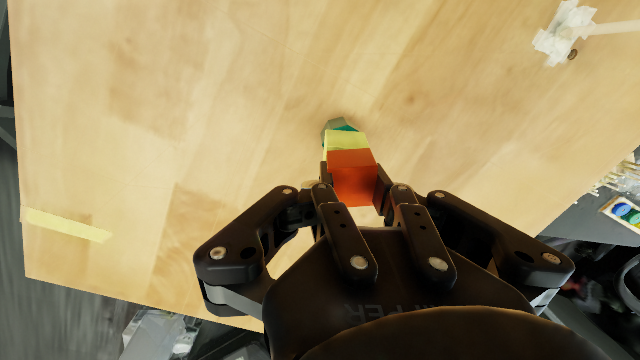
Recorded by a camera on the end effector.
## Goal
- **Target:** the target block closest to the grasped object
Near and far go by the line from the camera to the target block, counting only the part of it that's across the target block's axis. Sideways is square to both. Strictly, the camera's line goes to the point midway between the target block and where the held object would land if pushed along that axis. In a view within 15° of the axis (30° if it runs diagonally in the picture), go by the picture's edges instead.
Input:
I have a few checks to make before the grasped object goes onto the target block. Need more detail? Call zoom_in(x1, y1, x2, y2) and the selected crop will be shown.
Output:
zoom_in(280, 120, 380, 220)
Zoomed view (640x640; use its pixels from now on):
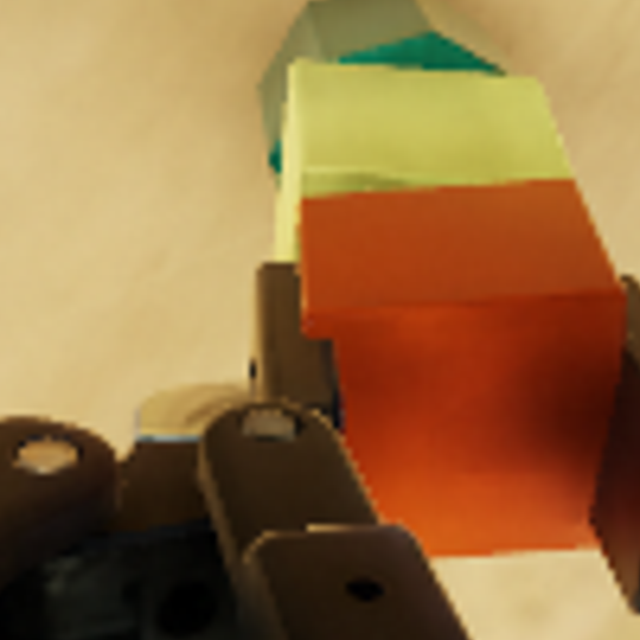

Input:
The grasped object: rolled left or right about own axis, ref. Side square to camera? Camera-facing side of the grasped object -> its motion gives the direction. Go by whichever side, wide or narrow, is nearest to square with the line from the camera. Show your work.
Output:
Across its leading end, its midline runs from (301, 314) to (573, 294)
Square to the camera, that would run from (307, 341) to (570, 266)
So it's rolled about 14° right
=> right

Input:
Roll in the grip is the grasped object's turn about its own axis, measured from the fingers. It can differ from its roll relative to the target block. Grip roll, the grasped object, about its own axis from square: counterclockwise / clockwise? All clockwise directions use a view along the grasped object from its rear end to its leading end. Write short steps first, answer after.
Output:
Across its leading end, its midline runs from (301, 314) to (573, 294)
Square in the fingers, that would run from (302, 300) to (571, 308)
So it's rolled about 7° counterclockwise
=> counterclockwise

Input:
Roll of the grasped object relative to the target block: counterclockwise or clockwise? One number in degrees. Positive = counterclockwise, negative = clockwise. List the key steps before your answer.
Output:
Across its leading end, its midline runs from (301, 314) to (573, 294)
Matched to the target block, that would run from (302, 295) to (570, 312)
So it's rolled about 9° counterclockwise
=> 9

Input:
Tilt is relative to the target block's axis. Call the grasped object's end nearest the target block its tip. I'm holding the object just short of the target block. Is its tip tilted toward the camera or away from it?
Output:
Toward the camera.

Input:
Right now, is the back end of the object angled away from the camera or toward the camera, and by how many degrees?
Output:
Away from the camera, 5 degrees

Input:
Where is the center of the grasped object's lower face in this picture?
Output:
(437, 304)

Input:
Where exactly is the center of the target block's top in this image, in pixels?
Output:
(426, 284)

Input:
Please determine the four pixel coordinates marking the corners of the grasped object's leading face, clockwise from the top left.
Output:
(294, 193), (579, 172), (565, 405), (307, 424)

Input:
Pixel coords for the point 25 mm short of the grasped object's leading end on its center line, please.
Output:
(469, 420)

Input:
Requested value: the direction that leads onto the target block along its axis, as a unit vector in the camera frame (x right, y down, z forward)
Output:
[-0.04, -0.45, 0.89]

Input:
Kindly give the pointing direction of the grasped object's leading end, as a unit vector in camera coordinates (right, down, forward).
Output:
[-0.03, -0.54, 0.84]

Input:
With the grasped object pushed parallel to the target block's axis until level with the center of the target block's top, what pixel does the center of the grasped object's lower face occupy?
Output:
(429, 284)
